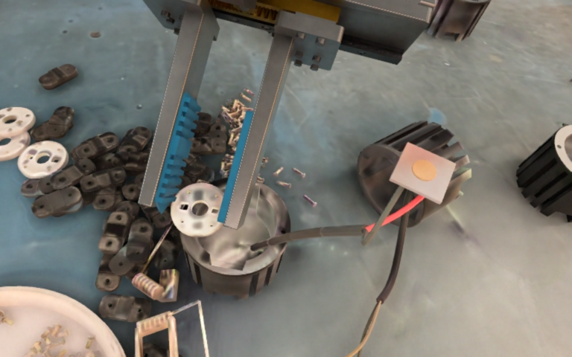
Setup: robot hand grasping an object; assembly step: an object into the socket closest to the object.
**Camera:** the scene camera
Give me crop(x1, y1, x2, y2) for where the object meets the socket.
crop(40, 50, 330, 340)
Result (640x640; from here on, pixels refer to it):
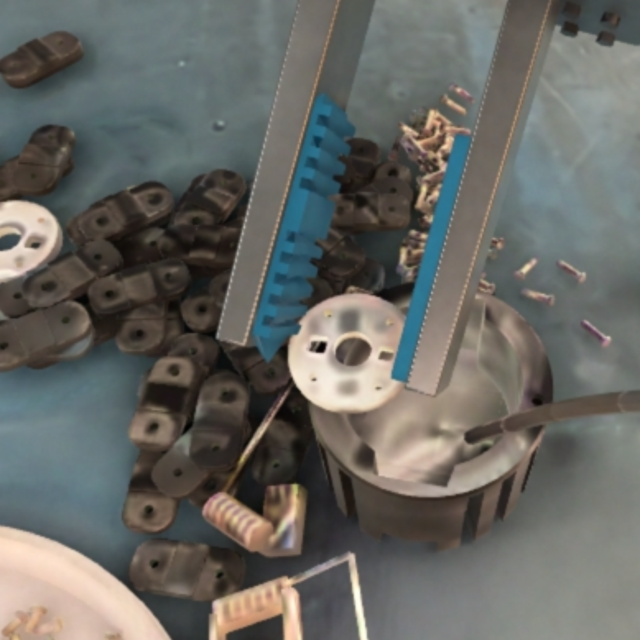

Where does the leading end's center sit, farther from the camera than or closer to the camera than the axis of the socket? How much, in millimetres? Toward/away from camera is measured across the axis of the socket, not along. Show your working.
Leading end at (353, 354), socket at (433, 381)
Gap along the axis ≈ 2.8 mm
Pushed straight in, it lands at (354, 360)
Its miss has a component of 25.3 px farther from the camera
Scale that way ≈ 4.29 px/mm
Offset = 25.3 / 4.29 = 5.9 mm
So: Farther, 5.9 mm

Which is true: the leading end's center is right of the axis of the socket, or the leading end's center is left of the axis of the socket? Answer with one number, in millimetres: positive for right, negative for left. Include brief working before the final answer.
Leading end at (353, 354), socket at (433, 381)
Gap along the axis ≈ 2.8 mm
Pushed straight in, it lands at (354, 360)
Its miss has a component of 77.5 px left
Scale that way ≈ 4.87 px/mm
Offset = 77.5 / 4.87 = 15.9 mm
So: -15.9

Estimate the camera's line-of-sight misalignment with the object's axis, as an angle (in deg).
23 degrees

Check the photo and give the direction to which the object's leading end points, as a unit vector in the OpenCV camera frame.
[-0.12, 0.46, 0.88]

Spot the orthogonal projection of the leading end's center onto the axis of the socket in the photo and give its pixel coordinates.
(433, 375)
